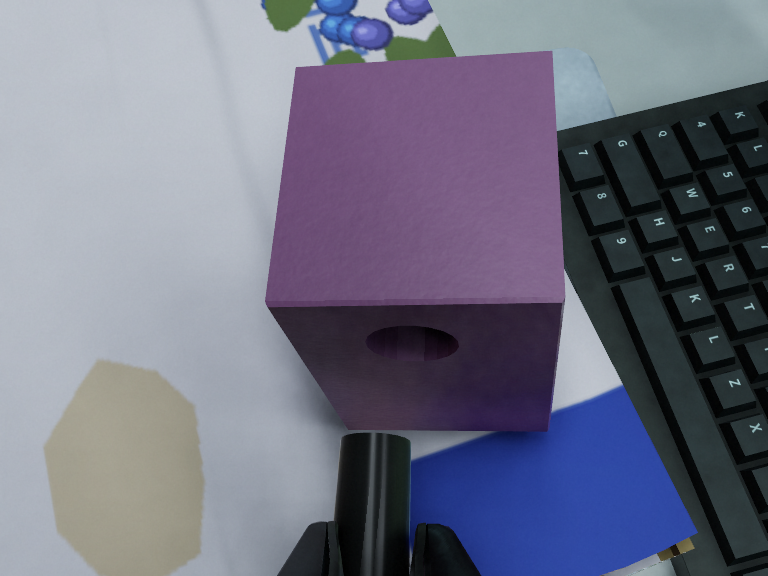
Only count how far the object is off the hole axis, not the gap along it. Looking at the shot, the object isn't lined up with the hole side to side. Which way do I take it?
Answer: Right
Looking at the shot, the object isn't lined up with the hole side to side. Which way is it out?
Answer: Left
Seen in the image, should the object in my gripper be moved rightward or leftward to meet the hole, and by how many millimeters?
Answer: Rightward, 3.9 mm
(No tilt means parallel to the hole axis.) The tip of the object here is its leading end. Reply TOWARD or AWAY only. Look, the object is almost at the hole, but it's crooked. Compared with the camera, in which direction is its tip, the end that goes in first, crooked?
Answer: TOWARD
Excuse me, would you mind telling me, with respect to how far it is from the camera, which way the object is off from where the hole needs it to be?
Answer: Too far from the camera
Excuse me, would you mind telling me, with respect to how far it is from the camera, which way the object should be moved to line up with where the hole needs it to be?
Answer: Nearer the camera
